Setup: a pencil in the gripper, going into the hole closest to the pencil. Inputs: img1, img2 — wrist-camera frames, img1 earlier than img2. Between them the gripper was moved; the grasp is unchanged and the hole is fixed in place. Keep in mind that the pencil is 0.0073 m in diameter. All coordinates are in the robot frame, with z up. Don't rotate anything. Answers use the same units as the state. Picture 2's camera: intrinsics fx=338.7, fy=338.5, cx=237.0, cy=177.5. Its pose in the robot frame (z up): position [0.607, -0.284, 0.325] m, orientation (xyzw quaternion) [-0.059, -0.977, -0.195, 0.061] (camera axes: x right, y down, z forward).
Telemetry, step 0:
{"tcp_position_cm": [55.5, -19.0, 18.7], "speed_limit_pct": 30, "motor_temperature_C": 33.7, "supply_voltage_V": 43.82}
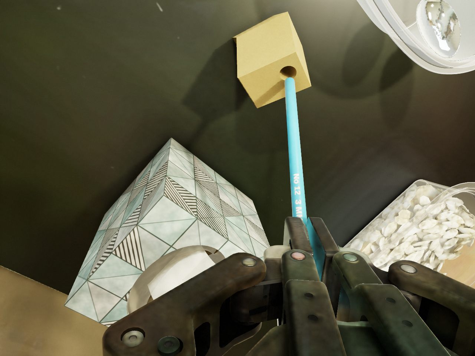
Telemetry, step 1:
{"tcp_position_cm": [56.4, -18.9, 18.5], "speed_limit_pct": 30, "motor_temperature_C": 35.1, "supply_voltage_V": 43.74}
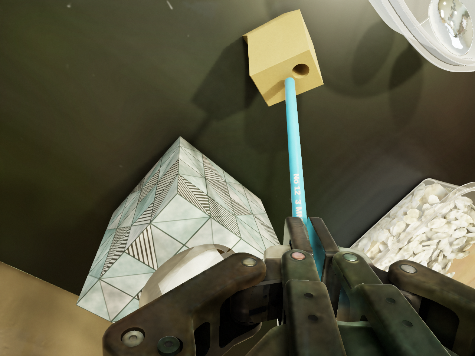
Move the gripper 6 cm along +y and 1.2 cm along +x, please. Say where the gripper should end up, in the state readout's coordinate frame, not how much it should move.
[57.6, -12.9, 18.5]
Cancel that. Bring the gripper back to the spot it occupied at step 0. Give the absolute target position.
[55.5, -19.0, 18.7]
